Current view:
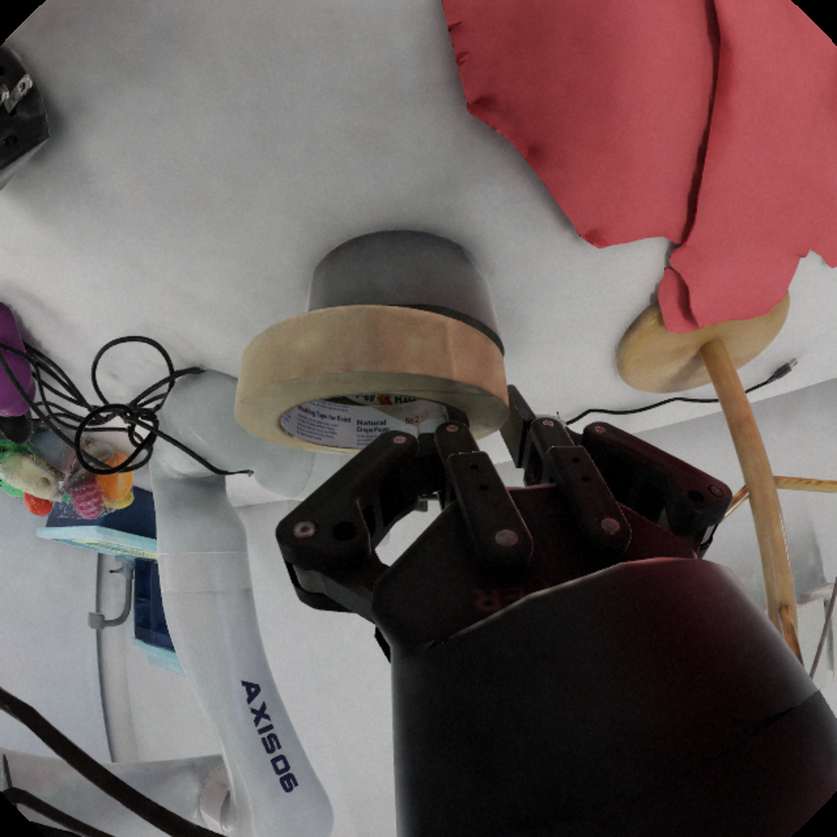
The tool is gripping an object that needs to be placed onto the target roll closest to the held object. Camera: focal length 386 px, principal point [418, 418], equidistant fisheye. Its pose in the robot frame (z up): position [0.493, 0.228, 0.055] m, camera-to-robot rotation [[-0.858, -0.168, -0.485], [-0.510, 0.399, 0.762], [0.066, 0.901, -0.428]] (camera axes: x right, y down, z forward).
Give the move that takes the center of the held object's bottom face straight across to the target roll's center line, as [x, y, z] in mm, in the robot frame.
[-19.7, 7.1, 0.0]
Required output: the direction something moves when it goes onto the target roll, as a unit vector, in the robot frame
[0.00, 0.00, -1.00]
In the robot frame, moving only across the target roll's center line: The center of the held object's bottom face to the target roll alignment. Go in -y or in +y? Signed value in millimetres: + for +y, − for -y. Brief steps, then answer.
Move right ≈ 14.2 mm, along [-0.88, -0.47, 0.00]
Move away from the camera ≈ 15.4 mm, along [-0.47, 0.88, 0.00]
y: 14.2 × -0.47 + 15.4 × 0.88 = 6.9 mm
Answer: 6.9
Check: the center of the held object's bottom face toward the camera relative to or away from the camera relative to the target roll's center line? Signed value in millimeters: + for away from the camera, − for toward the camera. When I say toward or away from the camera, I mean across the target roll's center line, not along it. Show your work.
Leading end at [372, 375], target roll at [402, 374]
Gap along the axis ≈ 10.0 mm
Pushed straight on, it lands at [372, 357]
Its miss has a component of 17.7 px toward the camera
Scale that way ≈ 1.15 px/mm
Offset = 17.7 / 1.15 = 15.4 mm
Answer: -15.4
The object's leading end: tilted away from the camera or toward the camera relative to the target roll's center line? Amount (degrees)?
toward, 8°
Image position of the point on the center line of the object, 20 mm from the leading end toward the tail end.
[372, 418]
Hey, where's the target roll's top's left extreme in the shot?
[299, 378]
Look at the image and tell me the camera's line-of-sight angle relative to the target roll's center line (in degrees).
58°
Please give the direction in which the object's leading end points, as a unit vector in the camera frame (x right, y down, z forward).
[-0.04, -0.96, 0.29]
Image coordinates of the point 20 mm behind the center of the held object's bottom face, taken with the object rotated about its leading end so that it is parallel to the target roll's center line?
[372, 415]
